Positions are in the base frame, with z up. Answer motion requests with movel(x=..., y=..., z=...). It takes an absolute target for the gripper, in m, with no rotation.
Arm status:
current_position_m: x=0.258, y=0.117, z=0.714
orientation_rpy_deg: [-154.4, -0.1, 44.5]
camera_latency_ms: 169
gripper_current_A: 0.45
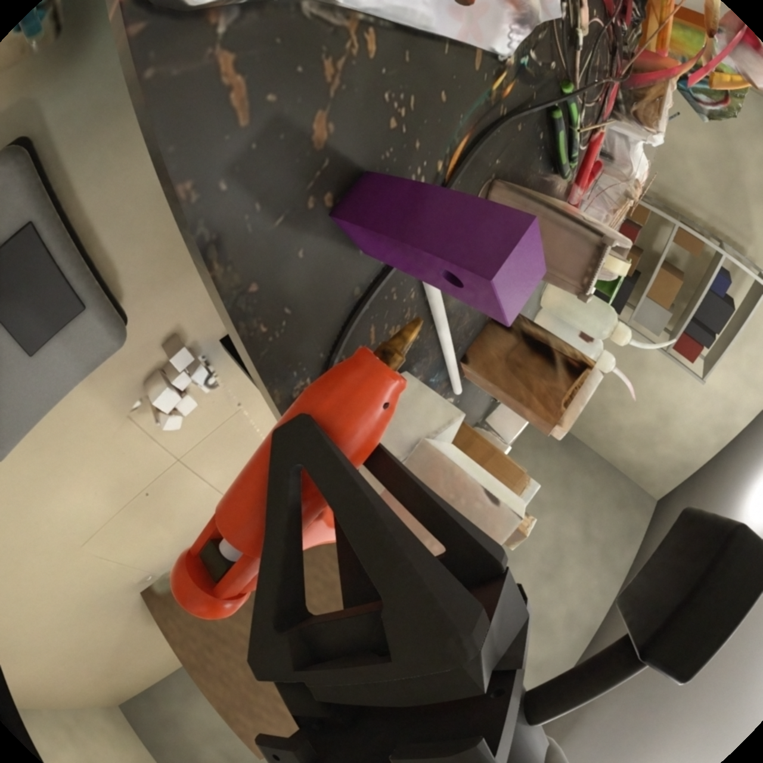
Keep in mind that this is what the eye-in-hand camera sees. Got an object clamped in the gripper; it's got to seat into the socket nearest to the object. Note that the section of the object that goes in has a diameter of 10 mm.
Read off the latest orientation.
[-154.4, -0.1, 44.5]

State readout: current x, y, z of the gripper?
x=0.258, y=0.117, z=0.714

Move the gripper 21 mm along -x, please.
movel(x=0.237, y=0.117, z=0.714)
